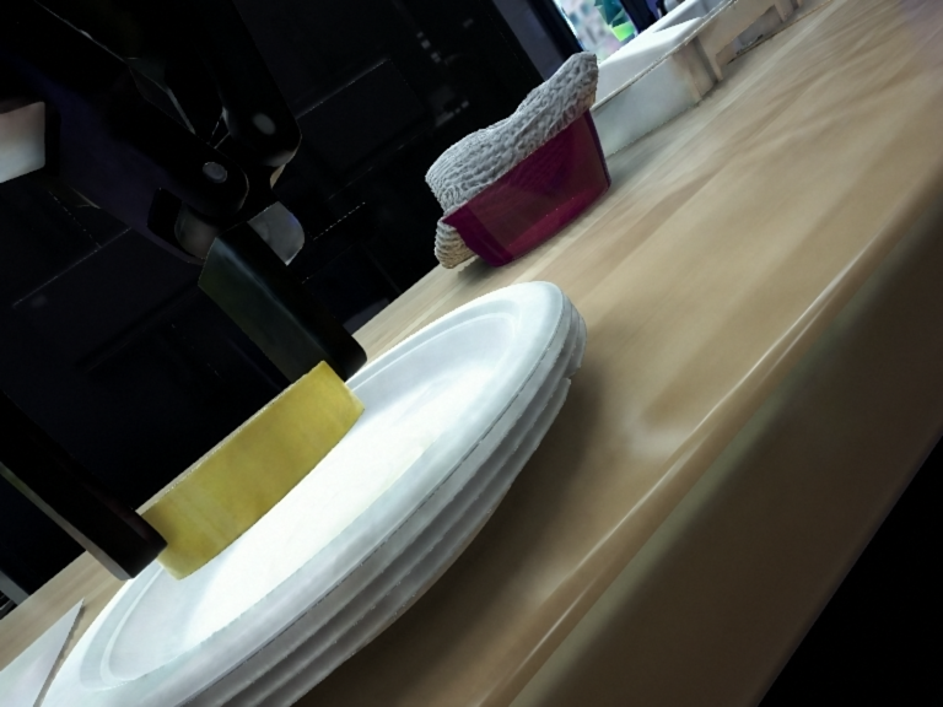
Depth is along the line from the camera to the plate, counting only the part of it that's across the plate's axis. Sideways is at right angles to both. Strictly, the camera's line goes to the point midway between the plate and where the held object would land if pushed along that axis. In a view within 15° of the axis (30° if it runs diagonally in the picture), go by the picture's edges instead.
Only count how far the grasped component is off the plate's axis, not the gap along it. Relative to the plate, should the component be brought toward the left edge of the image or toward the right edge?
It should be brought toward the right edge.
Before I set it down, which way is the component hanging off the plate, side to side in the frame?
Left
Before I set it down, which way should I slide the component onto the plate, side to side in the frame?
Right
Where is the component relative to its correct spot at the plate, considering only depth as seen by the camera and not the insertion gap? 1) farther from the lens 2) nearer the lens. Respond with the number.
2
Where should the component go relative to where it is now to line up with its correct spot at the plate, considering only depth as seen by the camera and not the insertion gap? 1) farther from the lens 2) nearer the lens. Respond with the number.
1
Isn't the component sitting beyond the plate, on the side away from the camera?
No
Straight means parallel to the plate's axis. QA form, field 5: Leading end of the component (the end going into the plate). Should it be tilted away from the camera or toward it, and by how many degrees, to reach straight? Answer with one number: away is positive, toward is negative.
5°
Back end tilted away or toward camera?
away
